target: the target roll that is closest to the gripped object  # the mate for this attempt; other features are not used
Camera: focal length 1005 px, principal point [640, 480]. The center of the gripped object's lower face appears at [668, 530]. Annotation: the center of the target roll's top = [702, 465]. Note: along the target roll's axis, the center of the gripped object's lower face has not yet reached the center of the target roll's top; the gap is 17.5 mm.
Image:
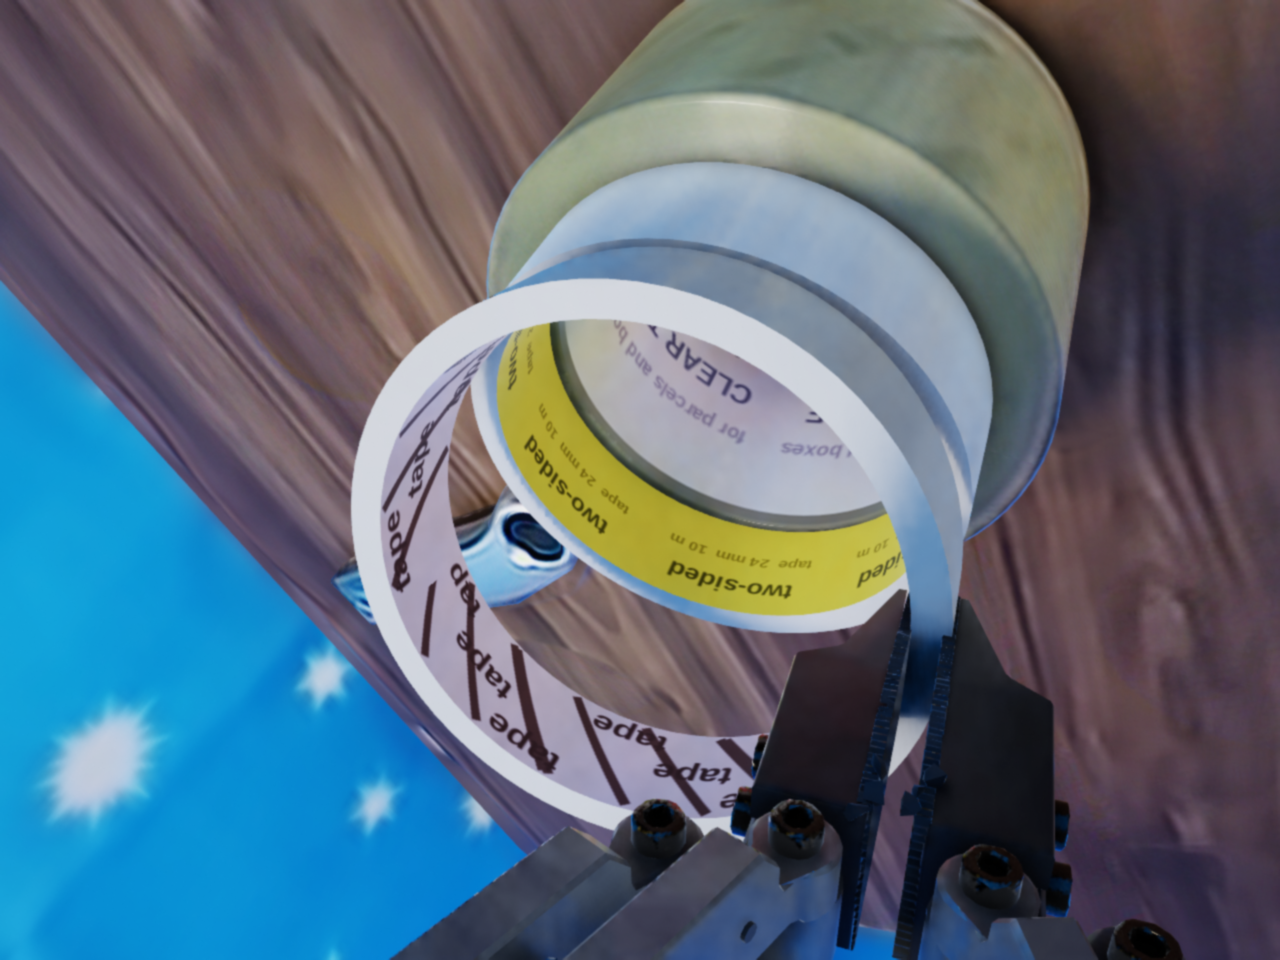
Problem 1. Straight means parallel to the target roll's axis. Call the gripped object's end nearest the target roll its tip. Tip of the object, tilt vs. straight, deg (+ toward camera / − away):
-20°

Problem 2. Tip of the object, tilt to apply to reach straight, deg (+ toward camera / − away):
20°

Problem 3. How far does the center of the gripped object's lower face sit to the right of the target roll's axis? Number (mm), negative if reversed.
-0.5

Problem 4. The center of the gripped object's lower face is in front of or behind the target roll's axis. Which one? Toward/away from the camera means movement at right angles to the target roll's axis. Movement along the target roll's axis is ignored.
in front

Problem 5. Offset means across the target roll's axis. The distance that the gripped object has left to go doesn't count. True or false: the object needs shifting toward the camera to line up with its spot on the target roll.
False
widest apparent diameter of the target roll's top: 526 px
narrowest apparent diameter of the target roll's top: 358 px
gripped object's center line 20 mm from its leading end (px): [627, 586]
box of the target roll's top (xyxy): [471, 236, 969, 633]
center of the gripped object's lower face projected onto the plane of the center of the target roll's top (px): [701, 461]
